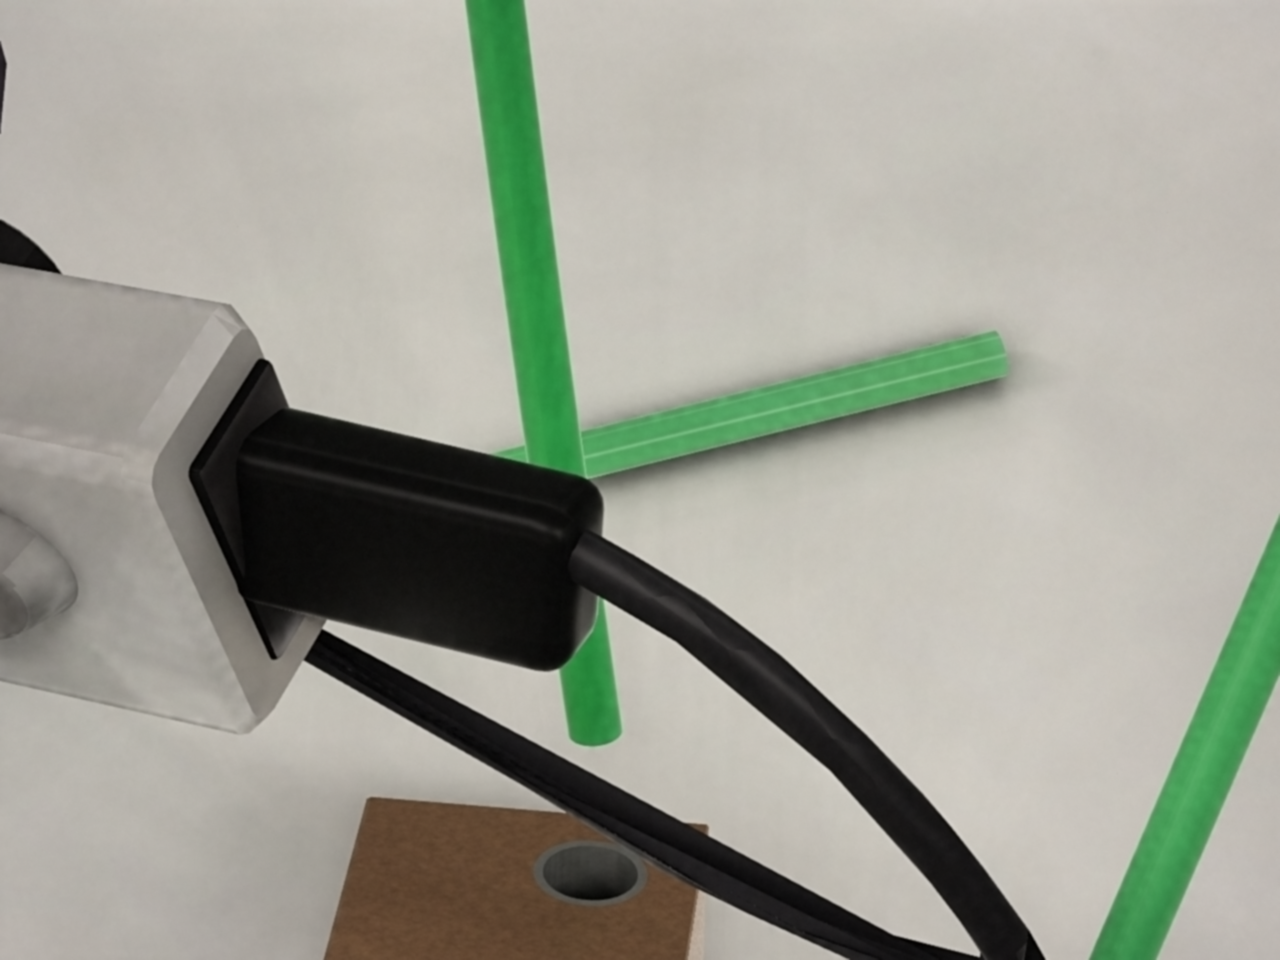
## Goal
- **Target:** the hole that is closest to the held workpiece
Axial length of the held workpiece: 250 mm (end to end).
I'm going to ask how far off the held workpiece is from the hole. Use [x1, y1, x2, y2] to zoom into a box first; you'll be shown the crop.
[430, 520, 850, 940]
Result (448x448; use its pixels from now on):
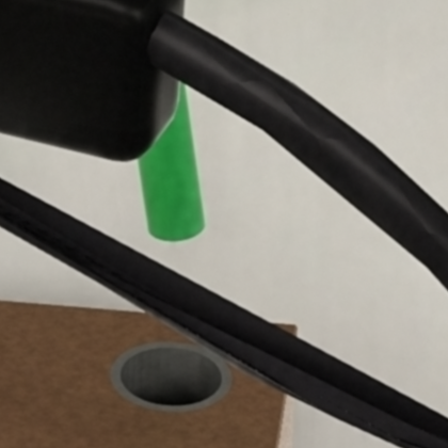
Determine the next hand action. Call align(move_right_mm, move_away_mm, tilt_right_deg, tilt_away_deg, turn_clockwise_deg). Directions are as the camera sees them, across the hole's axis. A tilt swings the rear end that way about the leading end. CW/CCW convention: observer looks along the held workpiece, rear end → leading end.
align(-0.1, -2.3, 7, 0, 0)
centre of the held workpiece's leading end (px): (176, 225)
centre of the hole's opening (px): (171, 376)
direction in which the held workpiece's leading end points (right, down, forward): [0.10, 0.86, 0.50]
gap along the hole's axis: 22 mm
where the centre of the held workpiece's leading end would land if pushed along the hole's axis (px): (172, 366)
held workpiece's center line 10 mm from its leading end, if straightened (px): (178, 160)
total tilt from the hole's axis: 7°
